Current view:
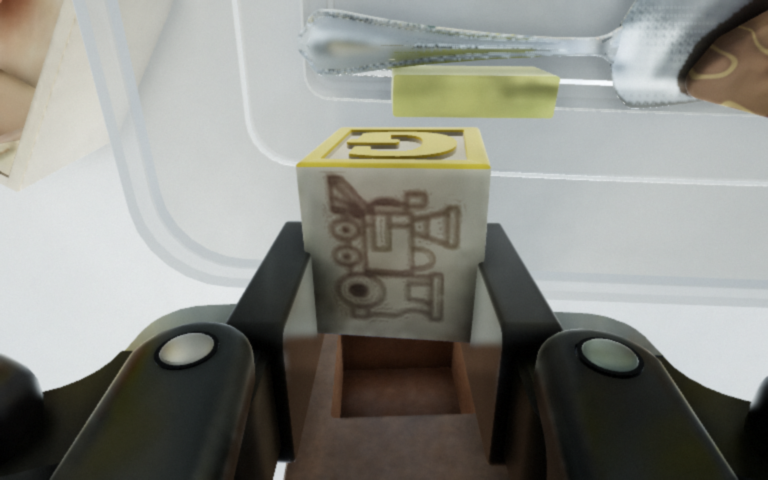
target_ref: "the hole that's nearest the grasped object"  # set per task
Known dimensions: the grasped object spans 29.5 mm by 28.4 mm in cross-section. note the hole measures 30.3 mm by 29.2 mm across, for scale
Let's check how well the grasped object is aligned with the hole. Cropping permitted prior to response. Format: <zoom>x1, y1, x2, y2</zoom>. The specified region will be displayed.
<zoom>170, 30, 620, 480</zoom>
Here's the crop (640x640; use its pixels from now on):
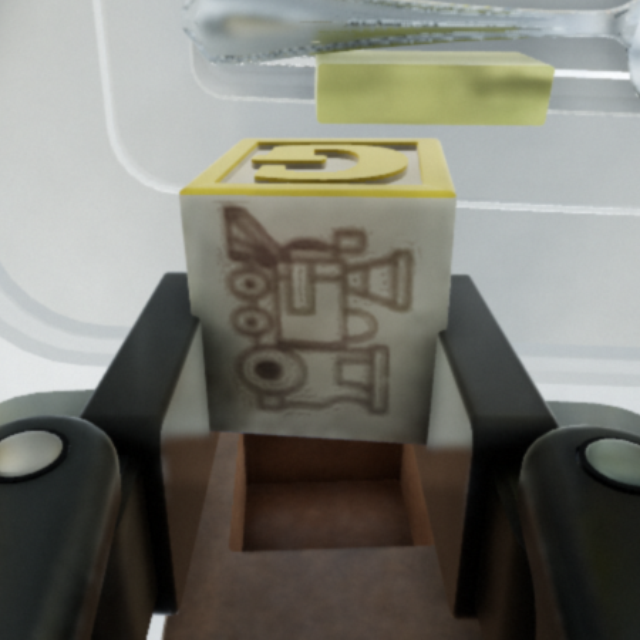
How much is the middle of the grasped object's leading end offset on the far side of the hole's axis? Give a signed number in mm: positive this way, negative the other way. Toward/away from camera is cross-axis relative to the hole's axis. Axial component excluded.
-0.5
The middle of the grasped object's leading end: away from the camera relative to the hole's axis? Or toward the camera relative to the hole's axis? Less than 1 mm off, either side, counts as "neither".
neither
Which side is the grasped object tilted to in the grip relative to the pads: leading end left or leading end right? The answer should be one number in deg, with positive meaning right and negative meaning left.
2
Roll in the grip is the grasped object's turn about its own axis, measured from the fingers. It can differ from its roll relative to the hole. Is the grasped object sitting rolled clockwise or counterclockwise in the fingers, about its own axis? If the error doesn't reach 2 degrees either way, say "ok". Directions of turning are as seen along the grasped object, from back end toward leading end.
Clockwise
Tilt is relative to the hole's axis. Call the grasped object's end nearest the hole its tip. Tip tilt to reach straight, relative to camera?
4° away from the camera.
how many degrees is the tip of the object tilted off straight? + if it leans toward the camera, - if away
+4°
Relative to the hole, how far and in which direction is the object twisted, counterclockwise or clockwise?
It's twisted 10° clockwise.
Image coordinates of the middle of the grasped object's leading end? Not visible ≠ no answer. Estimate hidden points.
(329, 376)
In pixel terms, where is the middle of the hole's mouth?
(329, 467)
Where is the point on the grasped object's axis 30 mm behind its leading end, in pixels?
(328, 163)
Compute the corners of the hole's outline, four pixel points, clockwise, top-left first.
(241, 407), (406, 403), (445, 545), (228, 552)
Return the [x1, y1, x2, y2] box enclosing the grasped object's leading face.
[202, 324, 438, 449]
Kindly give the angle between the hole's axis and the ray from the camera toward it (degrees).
46 degrees
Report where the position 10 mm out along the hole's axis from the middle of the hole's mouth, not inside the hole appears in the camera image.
(330, 417)
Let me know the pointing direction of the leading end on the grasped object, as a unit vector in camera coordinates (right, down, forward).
[0.02, 0.91, 0.42]
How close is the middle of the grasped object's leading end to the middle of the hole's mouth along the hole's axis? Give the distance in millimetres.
17.8 mm
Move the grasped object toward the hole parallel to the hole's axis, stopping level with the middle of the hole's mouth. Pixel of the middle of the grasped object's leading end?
(328, 469)
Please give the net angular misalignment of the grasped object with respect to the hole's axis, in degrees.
4 degrees
